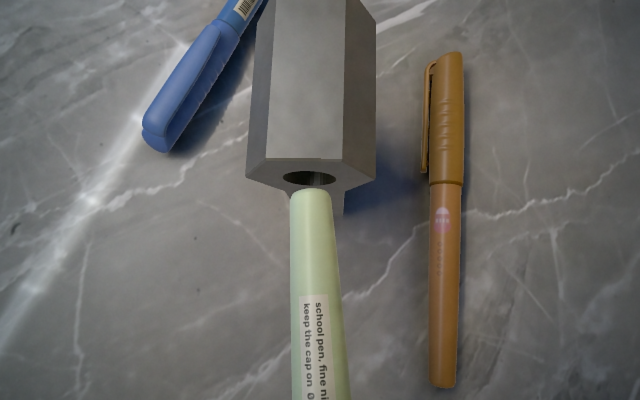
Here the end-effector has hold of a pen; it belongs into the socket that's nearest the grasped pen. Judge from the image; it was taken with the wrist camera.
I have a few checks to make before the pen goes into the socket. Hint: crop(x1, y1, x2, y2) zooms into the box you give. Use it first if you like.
crop(190, 70, 450, 330)
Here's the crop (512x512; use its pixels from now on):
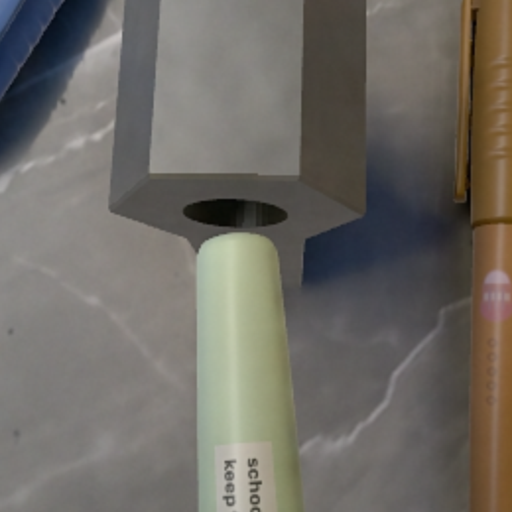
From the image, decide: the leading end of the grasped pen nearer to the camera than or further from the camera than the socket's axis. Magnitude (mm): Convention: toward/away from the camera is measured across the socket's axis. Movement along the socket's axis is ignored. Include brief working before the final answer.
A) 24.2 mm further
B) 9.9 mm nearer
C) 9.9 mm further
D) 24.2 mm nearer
Leading end at (236, 242), socket at (235, 214)
Gap along the axis ≈ 6.2 mm
Pushed straight in, it lands at (238, 192)
Its miss has a component of 21.6 px nearer to the camera
Scale that way ≈ 2.18 px/mm
Offset = 21.6 / 2.18 = 9.9 mm
Answer: B
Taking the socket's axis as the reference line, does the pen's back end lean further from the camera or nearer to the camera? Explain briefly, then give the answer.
If it were straight, the pen would be seen about 77° from end-on
It's seen about 68° from end-on
Its back end leans 77 - 68 = 9° nearer to the camera, so its leading end points further from the camera
Answer: nearer
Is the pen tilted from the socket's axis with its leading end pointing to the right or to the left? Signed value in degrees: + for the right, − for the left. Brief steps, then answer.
Leading end at (236, 242)
20 mm back along its center line: (246, 409)
If it were straight, that would be at (229, 411)
The difference has a component of 16.2 px to the right
At about 8.87 px/mm, that's 16.2 / 8.87 = 1.8 mm
Its back end leans asin(1.8 / 20) = 5° that way, so its leading end points to the left
Answer: -5
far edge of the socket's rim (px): (234, 227)
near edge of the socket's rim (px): (235, 199)
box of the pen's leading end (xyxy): [197, 226, 275, 256]
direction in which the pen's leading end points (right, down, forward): [-0.06, -0.93, 0.36]
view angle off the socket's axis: 74°
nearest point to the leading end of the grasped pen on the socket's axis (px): (233, 259)
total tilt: 10°
